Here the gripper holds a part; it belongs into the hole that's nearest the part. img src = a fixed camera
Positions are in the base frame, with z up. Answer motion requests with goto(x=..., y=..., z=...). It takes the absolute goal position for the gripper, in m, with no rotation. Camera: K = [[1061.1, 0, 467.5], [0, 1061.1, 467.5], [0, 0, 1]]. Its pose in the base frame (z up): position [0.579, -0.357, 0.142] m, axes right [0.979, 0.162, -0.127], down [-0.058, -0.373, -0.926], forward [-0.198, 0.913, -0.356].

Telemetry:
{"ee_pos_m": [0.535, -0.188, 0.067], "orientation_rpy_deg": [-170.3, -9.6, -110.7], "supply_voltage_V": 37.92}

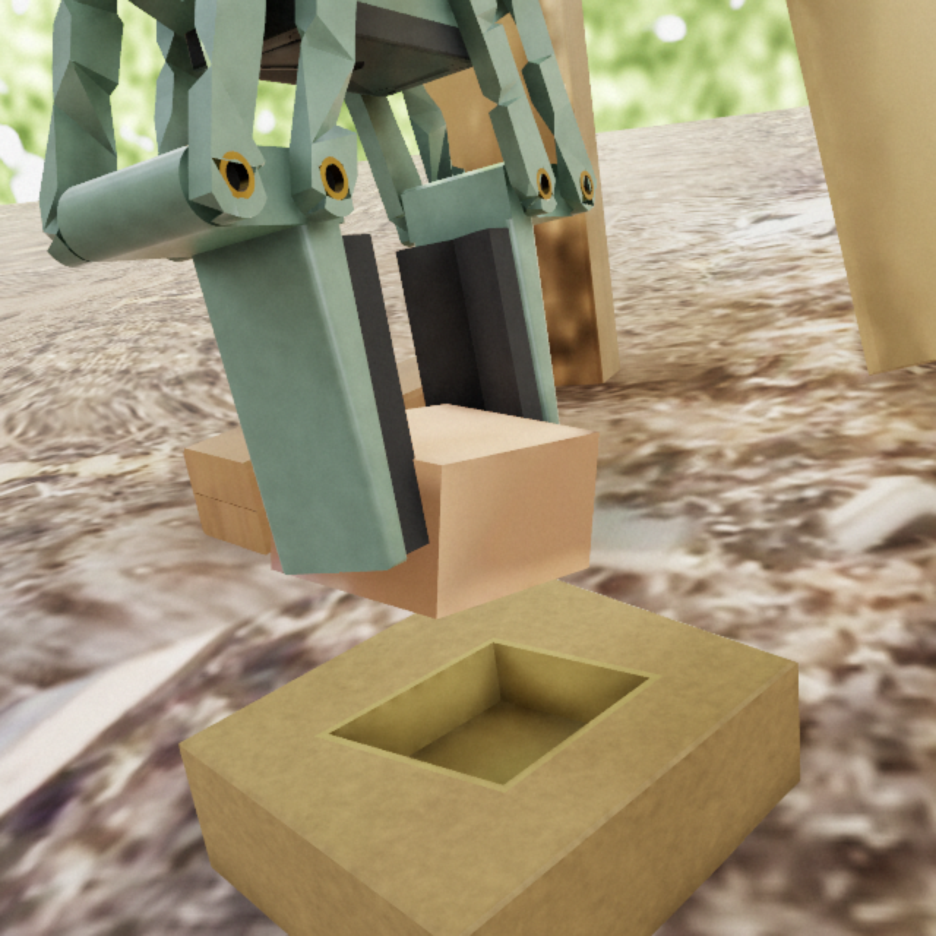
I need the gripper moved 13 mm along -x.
goto(x=0.522, y=-0.188, z=0.067)

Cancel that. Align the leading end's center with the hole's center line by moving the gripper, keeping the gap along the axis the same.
goto(x=0.542, y=-0.189, z=0.067)
